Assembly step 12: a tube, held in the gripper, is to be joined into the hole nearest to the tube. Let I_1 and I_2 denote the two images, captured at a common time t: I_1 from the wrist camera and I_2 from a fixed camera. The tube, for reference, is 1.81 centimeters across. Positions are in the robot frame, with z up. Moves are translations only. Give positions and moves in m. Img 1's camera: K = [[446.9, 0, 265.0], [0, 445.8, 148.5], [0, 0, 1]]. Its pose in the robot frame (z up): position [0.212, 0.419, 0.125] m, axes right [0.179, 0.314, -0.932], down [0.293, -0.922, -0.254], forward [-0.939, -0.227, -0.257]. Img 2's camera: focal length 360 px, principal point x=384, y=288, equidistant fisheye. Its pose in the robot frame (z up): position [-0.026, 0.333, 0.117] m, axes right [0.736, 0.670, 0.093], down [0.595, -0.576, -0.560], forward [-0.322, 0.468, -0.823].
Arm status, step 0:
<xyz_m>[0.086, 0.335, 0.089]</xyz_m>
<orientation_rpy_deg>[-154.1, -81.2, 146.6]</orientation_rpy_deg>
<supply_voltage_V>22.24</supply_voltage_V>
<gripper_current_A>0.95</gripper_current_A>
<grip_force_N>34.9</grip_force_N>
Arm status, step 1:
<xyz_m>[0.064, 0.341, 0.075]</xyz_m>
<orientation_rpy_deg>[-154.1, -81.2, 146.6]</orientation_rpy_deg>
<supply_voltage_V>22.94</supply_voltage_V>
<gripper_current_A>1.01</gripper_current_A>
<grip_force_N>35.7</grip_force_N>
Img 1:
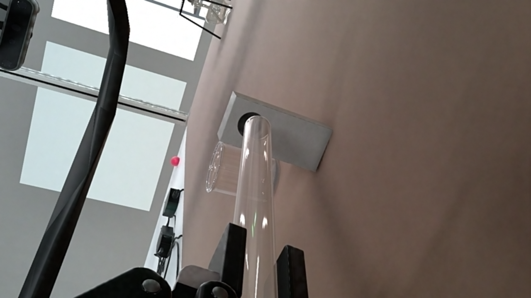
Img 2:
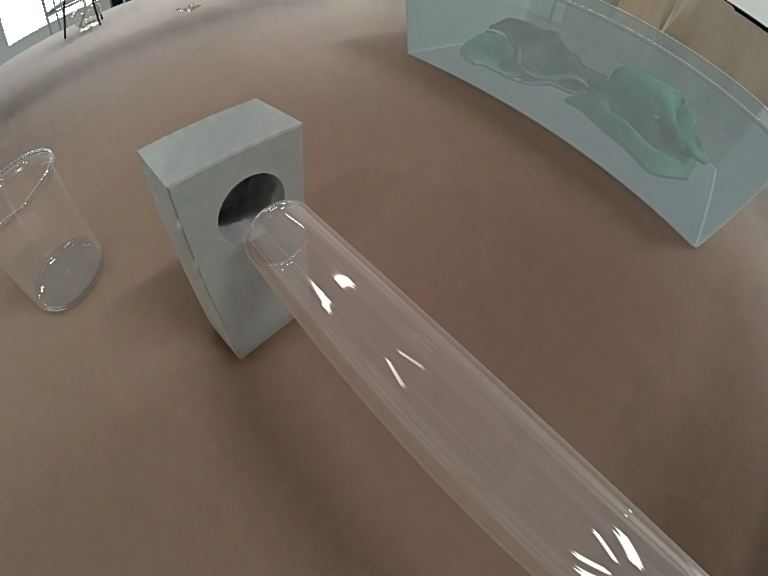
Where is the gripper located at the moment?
[0.064, 0.341, 0.075]
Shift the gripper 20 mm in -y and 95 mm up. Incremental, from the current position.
[0.000, -0.020, 0.095]
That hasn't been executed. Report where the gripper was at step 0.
[0.086, 0.335, 0.089]
